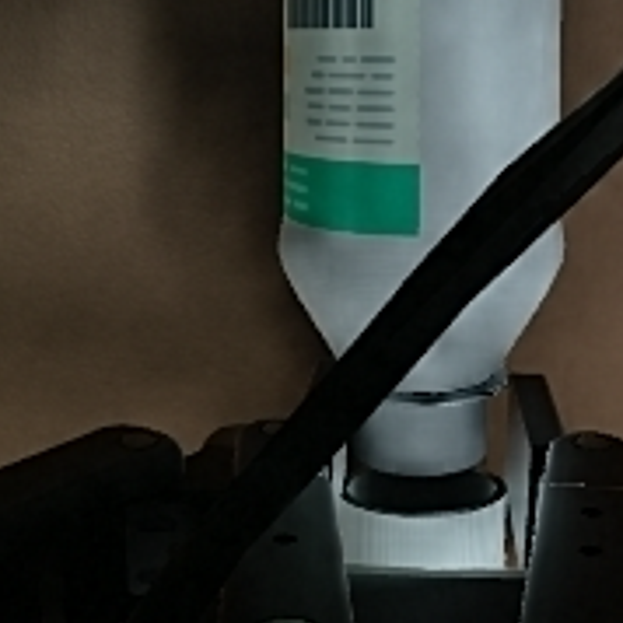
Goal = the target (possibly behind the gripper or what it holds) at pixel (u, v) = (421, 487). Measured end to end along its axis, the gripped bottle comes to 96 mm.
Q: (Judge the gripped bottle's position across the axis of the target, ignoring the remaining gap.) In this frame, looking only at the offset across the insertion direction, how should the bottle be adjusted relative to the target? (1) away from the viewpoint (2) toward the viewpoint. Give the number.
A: 2
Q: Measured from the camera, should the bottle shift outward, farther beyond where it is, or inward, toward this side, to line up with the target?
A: Inward
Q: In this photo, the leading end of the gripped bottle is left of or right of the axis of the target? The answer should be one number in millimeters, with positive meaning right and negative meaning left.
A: 0
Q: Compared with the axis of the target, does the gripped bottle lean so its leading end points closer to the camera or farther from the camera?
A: farther
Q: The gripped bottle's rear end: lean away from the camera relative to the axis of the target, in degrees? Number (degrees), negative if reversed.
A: -5
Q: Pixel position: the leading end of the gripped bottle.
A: [419, 451]
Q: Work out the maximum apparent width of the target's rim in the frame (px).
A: 147 px
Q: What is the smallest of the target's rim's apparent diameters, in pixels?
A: 48 px
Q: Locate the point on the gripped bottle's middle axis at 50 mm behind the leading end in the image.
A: [421, 174]
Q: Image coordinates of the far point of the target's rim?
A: [421, 464]
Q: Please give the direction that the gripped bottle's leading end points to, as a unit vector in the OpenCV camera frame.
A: [0.00, 1.00, 0.04]
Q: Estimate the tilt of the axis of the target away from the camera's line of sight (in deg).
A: 70°
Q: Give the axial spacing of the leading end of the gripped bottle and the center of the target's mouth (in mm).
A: 6 mm
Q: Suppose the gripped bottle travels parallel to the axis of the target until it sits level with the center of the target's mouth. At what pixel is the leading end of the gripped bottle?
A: [419, 481]
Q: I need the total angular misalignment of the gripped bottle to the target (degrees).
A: 5°
